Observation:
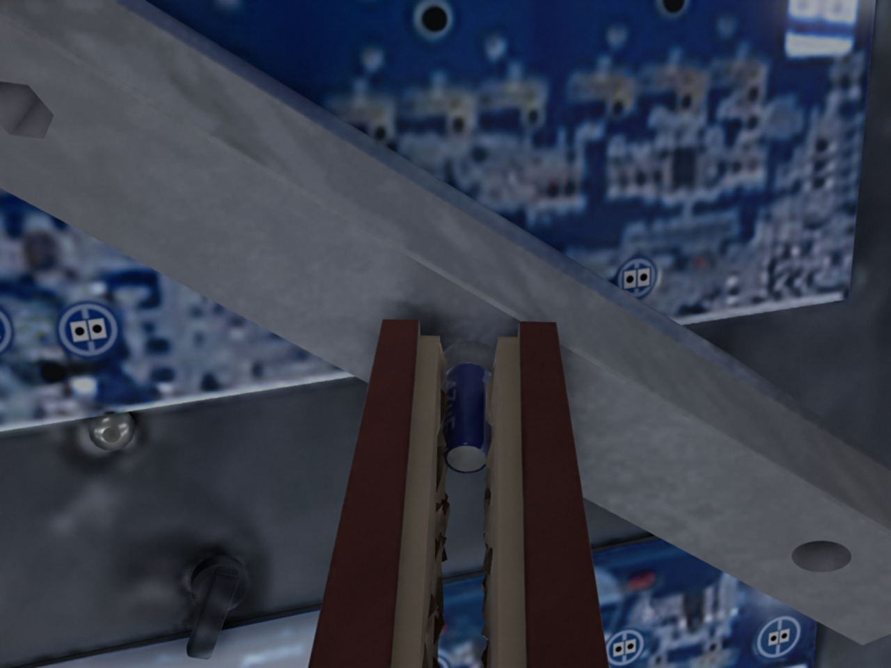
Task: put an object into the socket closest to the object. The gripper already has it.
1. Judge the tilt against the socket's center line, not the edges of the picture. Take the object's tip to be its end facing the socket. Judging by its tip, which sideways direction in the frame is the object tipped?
Left

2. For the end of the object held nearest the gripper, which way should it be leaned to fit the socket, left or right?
left

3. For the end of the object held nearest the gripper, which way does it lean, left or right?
right

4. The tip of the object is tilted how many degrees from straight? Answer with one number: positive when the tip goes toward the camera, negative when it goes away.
-5°
